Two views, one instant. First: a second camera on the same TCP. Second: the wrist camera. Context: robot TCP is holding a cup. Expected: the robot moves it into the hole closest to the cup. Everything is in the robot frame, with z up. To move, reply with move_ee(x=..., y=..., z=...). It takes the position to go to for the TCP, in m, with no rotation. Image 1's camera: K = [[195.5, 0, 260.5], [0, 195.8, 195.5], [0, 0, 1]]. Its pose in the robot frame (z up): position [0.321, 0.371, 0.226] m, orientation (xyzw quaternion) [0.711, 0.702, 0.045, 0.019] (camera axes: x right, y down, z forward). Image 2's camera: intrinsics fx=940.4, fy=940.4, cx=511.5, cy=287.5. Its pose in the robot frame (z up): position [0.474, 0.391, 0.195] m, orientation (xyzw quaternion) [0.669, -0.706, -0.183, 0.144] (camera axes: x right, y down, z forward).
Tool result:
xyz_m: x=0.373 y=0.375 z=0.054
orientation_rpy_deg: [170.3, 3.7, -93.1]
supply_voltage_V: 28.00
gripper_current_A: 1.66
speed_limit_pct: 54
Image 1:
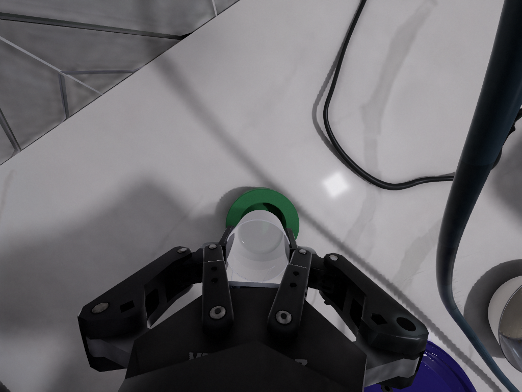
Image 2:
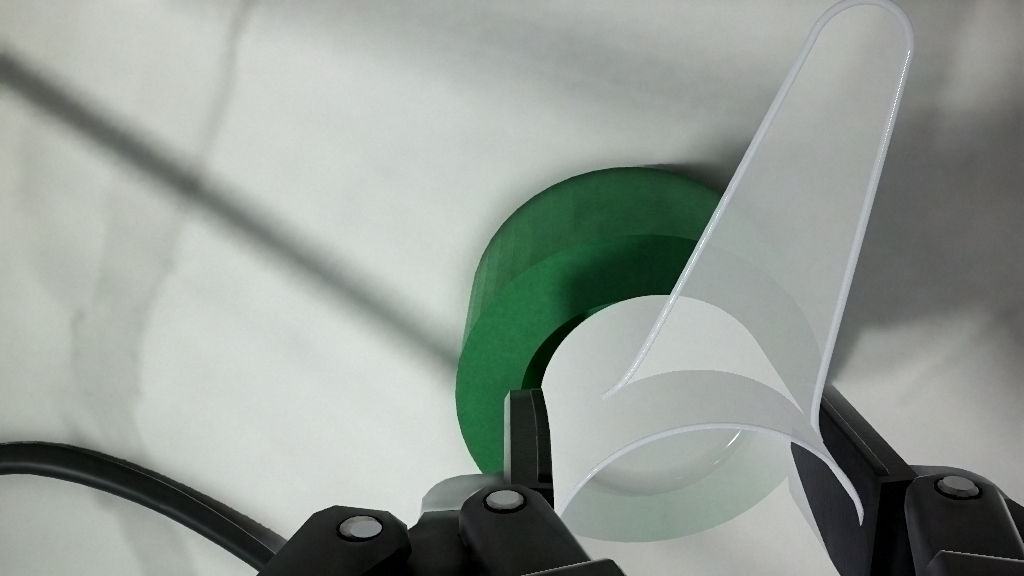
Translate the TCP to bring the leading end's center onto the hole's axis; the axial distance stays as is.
move_ee(x=0.368, y=0.378, z=0.054)
